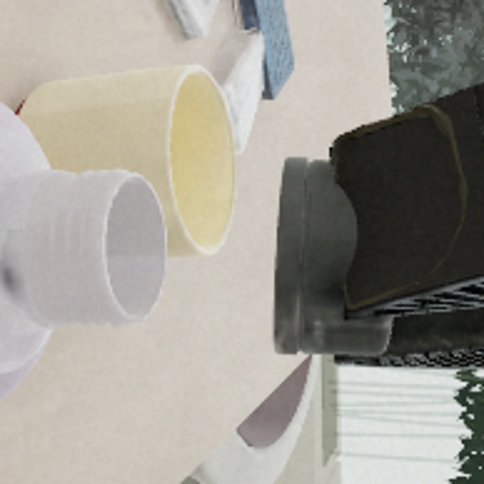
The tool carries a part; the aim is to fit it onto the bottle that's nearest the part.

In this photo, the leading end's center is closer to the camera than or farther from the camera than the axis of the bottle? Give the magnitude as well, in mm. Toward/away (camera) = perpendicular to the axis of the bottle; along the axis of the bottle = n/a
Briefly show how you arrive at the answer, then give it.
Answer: Leading end at (280, 255), bottle at (137, 248)
Gap along the axis ≈ 22.1 mm
Pushed straight on, it lands at (152, 256)
Its miss has a component of 14.8 px farther from the camera
Scale that way ≈ 2.64 px/mm
Offset = 14.8 / 2.64 = 5.6 mm
=> Farther, 5.6 mm

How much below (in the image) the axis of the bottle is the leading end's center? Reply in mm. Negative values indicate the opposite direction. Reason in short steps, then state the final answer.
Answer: Leading end at (280, 255), bottle at (137, 248)
Gap along the axis ≈ 22.1 mm
Pushed straight on, it lands at (152, 256)
Its miss has a component of 8.6 px down in the image
Scale that way ≈ 6.15 px/mm
Offset = 8.6 / 6.15 = 1.4 mm
=> 1.4

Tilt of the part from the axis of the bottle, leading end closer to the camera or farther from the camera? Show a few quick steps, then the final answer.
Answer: Leading end at (280, 255)
10 mm back along its center line: (344, 258)
If it were straight, that would be at (343, 254)
The difference has a component of 2.9 px farther from the camera
At about 1.3 px/mm, that's 2.9 / 1.3 = 2.2 mm
Its back end leans asin(2.2 / 10) = 13° that way, so its leading end points closer to the camera
=> Closer

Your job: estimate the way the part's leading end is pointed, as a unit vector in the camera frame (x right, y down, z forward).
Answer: [-0.97, -0.04, 0.24]

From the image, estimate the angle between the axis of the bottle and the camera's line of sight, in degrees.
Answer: 64°
